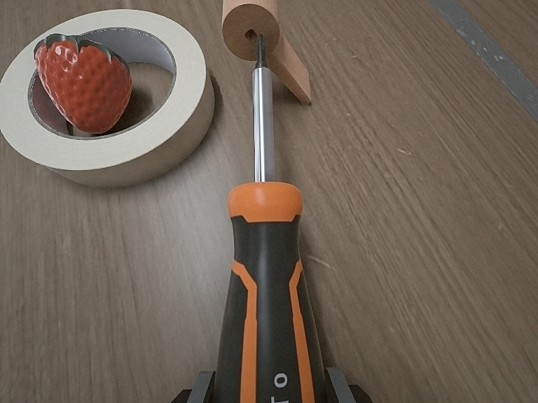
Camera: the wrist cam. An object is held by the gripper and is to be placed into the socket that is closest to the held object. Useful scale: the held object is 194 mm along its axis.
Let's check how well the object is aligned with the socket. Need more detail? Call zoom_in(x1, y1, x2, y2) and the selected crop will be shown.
zoom_in(200, 0, 320, 120)
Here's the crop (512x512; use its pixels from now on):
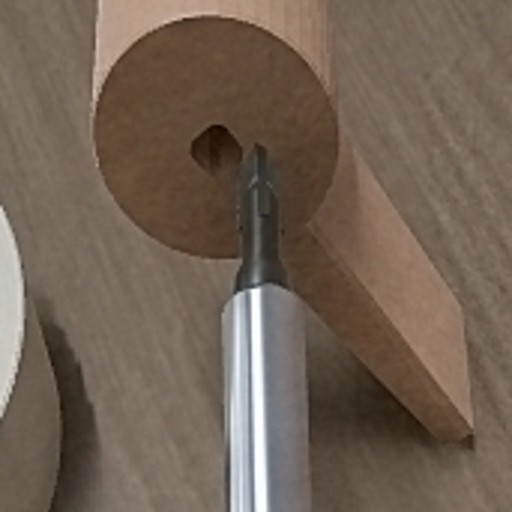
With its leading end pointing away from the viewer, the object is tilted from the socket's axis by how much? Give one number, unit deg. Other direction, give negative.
-10
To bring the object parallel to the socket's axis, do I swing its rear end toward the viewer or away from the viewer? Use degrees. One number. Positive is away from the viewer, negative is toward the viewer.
-10
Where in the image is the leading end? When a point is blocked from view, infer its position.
(259, 148)
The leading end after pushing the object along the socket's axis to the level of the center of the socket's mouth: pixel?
(258, 108)
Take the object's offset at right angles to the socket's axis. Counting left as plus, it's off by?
-4.6 mm
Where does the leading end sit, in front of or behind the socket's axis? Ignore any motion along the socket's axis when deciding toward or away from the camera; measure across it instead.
in front
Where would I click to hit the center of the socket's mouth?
(216, 151)
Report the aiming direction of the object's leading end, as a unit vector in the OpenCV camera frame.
[-0.03, -0.99, 0.15]
